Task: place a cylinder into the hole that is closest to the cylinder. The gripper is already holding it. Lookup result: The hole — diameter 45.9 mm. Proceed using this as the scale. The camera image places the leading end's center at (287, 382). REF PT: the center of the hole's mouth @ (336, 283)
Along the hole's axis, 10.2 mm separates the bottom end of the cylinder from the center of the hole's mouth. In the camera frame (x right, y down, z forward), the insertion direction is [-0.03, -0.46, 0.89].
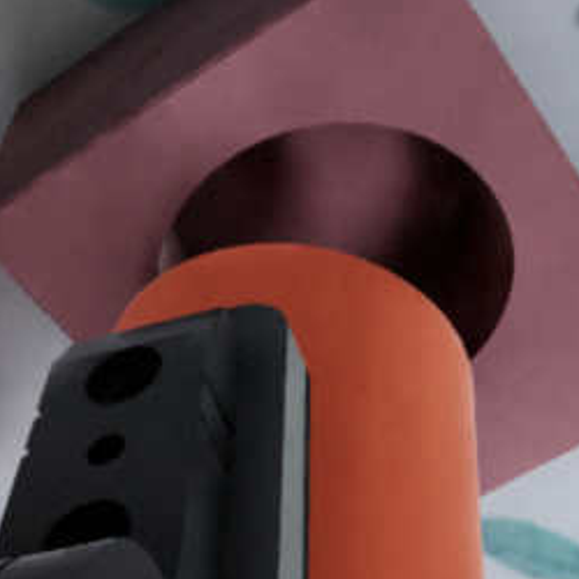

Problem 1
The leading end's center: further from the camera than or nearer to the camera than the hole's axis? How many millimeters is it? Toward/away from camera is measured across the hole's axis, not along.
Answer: Further, 7.0 mm
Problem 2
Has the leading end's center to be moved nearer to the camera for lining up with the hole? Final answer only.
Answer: Yes
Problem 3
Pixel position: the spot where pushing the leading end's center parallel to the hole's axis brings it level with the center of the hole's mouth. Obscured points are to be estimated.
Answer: (284, 333)
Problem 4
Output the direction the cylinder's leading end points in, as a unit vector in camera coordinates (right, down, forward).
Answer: [0.12, -0.54, 0.83]
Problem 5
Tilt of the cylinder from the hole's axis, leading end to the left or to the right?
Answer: Right
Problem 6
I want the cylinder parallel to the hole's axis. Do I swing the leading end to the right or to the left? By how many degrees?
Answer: Left, 9°
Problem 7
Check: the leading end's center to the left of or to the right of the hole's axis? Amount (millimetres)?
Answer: Left, 7.4 mm
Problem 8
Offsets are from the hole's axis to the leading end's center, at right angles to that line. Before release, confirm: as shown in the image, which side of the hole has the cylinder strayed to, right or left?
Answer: Left
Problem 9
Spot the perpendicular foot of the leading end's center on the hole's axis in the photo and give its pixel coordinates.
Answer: (343, 329)
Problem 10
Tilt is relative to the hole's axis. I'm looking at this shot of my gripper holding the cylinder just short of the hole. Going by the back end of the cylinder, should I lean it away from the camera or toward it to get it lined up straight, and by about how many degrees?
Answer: Toward the camera, 4°
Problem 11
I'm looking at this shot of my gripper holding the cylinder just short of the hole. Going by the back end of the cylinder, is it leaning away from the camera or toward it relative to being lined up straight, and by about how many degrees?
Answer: Away from the camera, 4°
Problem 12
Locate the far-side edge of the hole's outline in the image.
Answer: (348, 421)
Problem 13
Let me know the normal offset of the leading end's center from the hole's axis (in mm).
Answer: 10.2 mm
